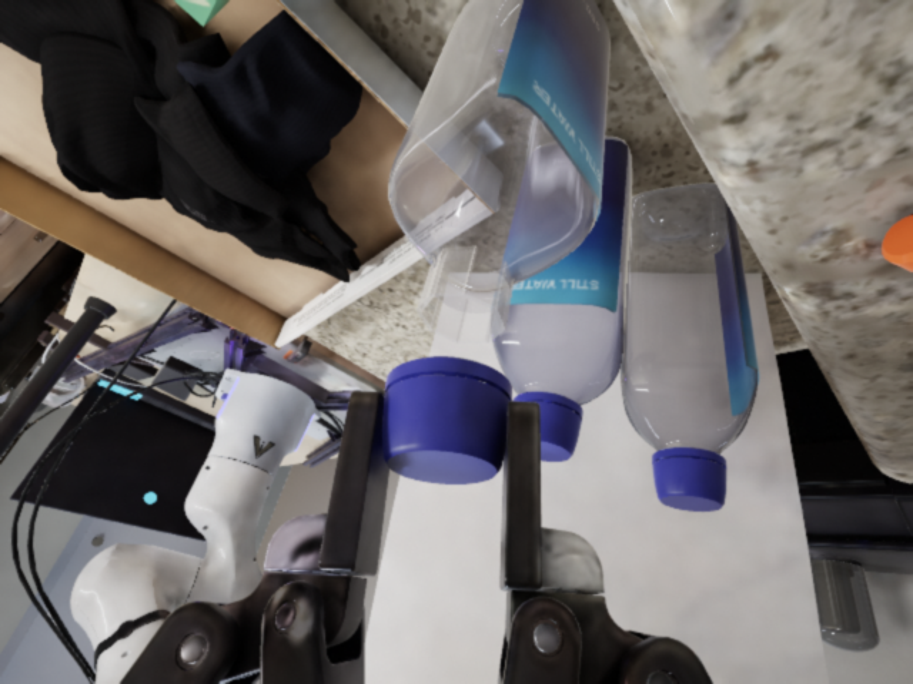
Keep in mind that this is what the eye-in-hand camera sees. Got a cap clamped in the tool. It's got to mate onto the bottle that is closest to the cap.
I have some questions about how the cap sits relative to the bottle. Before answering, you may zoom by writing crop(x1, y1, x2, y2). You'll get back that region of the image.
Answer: crop(240, 180, 570, 510)
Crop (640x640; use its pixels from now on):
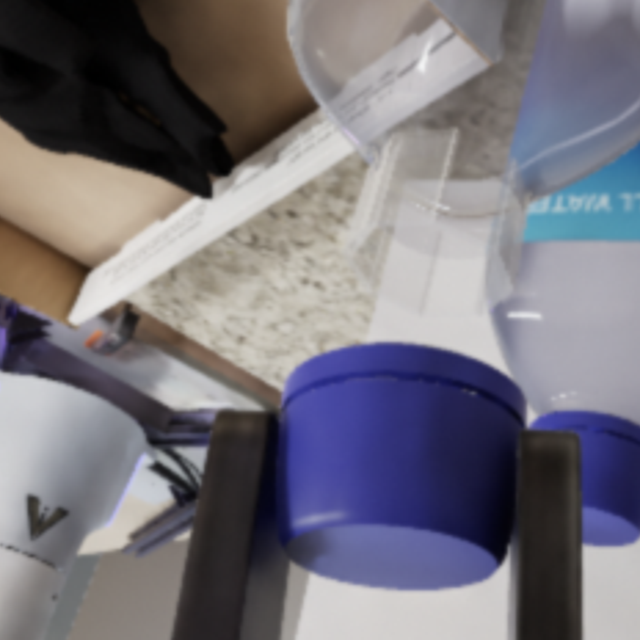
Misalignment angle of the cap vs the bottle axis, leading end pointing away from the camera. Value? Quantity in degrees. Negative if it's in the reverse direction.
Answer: 1
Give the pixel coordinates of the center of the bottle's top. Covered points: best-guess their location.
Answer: (428, 272)
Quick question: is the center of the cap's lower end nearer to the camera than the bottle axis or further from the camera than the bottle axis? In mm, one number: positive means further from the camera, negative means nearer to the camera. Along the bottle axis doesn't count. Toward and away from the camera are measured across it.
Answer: -5.2
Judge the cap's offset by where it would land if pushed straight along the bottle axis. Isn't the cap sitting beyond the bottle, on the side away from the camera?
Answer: No
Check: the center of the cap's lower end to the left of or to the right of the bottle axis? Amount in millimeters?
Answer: right, 1.1 mm
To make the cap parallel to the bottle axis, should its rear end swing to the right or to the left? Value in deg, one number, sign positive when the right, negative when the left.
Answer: -8
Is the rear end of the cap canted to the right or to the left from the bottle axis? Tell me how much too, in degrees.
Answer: right, 8°
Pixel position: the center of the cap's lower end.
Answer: (405, 398)
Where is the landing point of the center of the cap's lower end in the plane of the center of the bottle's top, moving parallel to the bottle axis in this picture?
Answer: (440, 254)
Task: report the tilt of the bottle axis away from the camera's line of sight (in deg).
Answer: 56°
